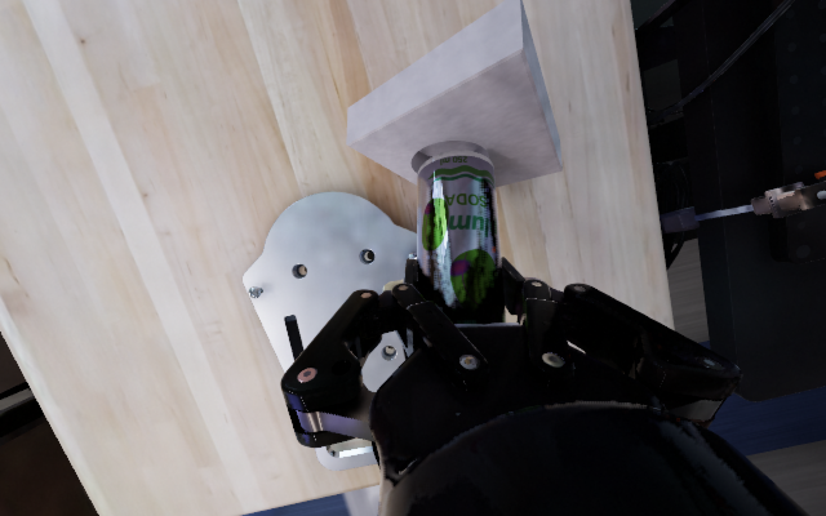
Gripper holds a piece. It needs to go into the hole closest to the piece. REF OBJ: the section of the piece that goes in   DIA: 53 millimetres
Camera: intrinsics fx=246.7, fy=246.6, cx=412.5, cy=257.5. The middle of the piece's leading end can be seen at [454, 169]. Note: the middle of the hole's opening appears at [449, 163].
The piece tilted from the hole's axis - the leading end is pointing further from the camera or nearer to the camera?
further
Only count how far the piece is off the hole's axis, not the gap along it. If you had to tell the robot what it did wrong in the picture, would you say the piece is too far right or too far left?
I'd say it's too far right.
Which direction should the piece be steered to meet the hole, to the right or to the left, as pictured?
It should be steered to the left.
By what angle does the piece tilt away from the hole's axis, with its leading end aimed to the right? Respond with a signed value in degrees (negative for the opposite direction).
-1
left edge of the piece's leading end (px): [422, 172]
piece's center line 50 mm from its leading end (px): [457, 236]
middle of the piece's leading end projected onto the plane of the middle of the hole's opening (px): [454, 163]
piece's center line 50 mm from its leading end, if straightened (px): [455, 238]
